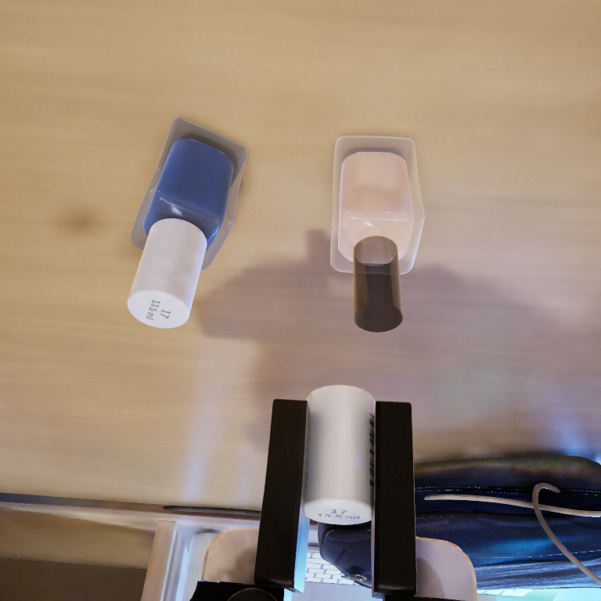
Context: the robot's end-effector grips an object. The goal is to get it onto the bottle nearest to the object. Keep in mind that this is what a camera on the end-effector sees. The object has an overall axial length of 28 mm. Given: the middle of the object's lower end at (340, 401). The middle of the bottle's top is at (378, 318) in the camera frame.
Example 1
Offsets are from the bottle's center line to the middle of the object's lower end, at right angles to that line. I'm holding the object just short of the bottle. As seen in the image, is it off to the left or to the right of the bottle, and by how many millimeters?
To the left, 10.0 mm
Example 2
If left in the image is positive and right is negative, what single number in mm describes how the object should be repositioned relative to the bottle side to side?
-10.0 mm
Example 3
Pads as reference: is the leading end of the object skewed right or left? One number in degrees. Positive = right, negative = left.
-1.3
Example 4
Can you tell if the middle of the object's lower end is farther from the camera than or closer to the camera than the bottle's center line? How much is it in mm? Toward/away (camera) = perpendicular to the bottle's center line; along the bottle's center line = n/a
4.6 mm farther
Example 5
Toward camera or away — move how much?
4.6 mm toward the camera.
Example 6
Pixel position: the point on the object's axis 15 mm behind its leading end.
(339, 459)
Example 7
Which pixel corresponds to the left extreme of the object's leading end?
(306, 401)
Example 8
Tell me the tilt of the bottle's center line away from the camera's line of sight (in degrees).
53.4
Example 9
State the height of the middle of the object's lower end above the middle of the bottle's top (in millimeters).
22.4
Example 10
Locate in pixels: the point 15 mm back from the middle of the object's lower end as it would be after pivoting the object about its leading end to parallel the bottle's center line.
(340, 459)
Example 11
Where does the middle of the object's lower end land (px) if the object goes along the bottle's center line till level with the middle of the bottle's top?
(341, 328)
